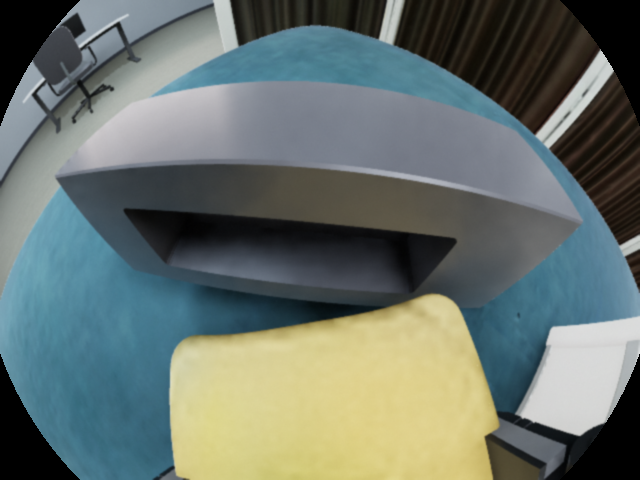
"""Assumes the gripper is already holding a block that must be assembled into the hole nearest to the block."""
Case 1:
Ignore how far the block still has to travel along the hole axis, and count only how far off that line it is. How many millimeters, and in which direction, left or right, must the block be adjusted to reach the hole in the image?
12 mm, left
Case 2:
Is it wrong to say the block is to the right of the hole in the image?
No
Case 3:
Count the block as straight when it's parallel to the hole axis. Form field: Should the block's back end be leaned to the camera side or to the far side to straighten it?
The back end should be leaned 7° to the far side.
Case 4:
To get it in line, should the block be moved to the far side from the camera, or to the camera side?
To the camera side, 18 mm.
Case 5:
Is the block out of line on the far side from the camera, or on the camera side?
On the far side from the camera, 18 mm.
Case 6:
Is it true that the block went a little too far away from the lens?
Yes
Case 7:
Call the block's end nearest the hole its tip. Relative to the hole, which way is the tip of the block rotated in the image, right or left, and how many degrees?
Left, 14 degrees
